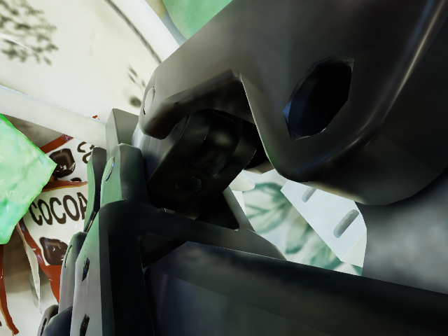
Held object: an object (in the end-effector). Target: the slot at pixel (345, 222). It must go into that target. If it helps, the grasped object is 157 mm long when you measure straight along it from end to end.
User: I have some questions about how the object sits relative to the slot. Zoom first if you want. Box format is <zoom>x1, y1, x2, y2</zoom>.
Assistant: <zoom>240, 150, 410, 320</zoom>
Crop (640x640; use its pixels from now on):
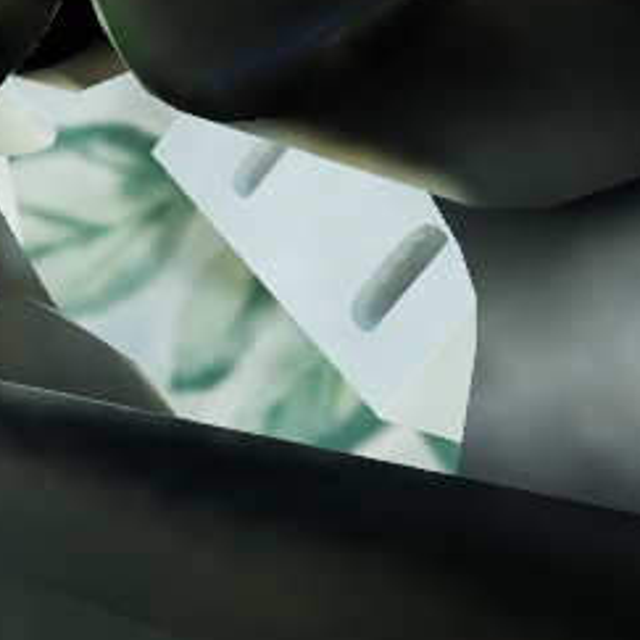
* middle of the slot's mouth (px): (395, 274)
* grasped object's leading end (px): (52, 140)
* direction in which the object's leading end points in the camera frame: [0.88, 0.32, 0.35]
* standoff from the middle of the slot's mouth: 48.4 mm
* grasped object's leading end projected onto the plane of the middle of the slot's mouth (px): (332, 253)

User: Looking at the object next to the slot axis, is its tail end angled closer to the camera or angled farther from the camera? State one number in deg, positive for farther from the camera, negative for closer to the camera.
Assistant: 15

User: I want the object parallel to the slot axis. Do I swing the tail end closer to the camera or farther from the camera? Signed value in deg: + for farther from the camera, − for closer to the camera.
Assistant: -15

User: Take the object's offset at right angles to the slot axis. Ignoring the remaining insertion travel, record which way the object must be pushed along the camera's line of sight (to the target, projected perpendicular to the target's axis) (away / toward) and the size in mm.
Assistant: Toward, 9.2 mm

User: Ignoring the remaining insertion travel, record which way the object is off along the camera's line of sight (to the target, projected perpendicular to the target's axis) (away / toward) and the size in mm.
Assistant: Away, 9.2 mm
